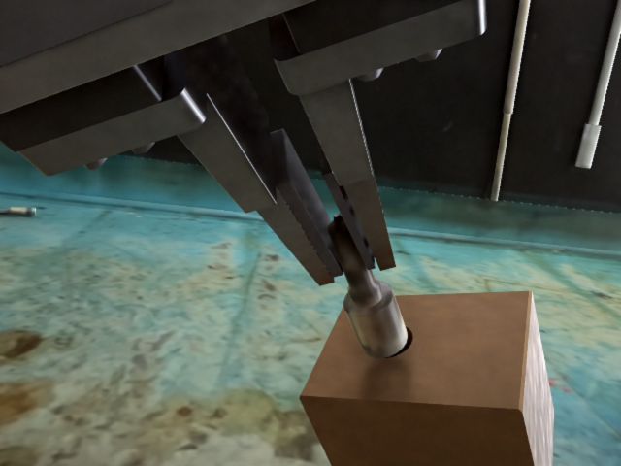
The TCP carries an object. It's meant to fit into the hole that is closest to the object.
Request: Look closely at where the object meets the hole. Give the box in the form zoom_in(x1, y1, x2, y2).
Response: zoom_in(250, 130, 560, 440)
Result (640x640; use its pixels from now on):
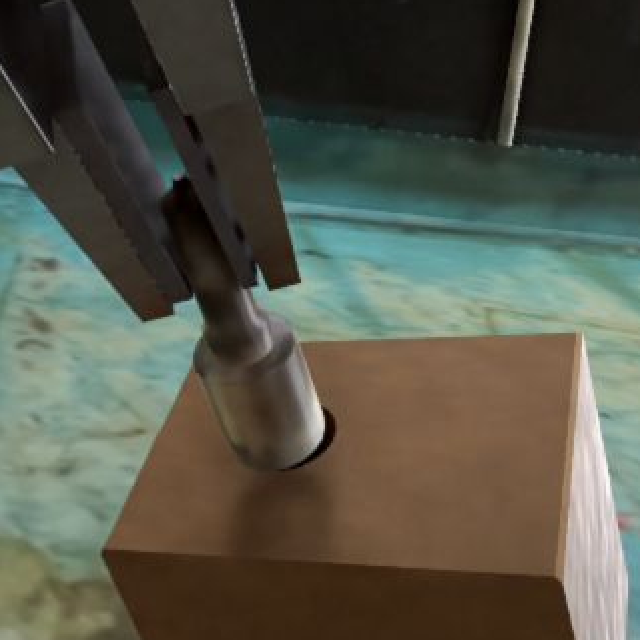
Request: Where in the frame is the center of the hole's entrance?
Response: (286, 435)
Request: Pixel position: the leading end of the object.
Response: (276, 433)
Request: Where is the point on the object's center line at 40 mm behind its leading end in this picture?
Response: (190, 208)
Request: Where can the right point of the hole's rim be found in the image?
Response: (334, 418)
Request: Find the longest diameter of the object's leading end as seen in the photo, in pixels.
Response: 101 px
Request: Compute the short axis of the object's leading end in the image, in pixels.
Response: 74 px
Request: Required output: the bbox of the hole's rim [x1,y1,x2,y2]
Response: [237, 401, 336, 471]
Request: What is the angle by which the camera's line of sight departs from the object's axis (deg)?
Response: 44 degrees
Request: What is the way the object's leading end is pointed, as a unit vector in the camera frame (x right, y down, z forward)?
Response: [0.33, 0.77, 0.55]
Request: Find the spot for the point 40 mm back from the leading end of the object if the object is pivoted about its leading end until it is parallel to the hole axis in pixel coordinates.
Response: (189, 188)
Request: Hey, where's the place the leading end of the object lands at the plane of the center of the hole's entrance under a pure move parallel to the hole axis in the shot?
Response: (287, 464)
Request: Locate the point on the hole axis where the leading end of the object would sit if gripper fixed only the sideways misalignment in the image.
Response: (275, 404)
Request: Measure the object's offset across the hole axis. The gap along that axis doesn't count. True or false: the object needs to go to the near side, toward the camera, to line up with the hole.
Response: False
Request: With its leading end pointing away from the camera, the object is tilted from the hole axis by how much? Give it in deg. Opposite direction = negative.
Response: +7
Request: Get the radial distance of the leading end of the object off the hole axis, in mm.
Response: 6.1 mm
